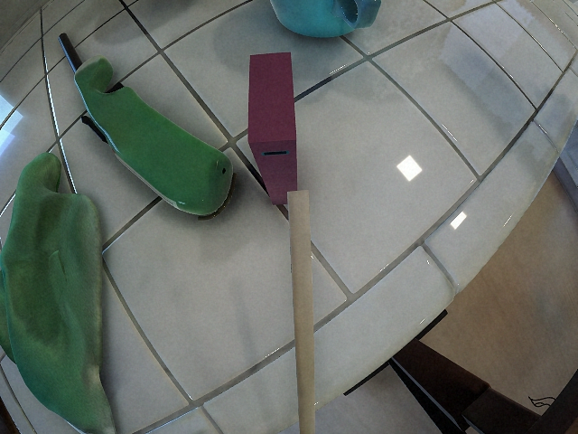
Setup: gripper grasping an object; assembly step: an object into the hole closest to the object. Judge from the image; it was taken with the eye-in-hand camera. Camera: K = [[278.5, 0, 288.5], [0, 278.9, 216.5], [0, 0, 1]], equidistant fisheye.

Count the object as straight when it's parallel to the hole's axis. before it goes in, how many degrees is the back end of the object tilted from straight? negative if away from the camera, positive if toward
-16°
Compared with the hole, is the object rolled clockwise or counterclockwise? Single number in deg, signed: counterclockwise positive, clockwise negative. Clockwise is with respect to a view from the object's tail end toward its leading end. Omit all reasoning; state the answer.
0
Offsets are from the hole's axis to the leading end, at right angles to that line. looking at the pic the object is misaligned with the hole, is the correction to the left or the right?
to the left
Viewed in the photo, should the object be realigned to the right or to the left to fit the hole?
Left
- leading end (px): (297, 190)
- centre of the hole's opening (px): (275, 153)
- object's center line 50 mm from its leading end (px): (304, 343)
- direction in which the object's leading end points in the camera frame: [-0.05, -1.00, -0.08]
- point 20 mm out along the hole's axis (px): (277, 217)
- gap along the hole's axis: 1.22 cm
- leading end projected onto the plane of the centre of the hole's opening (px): (295, 152)
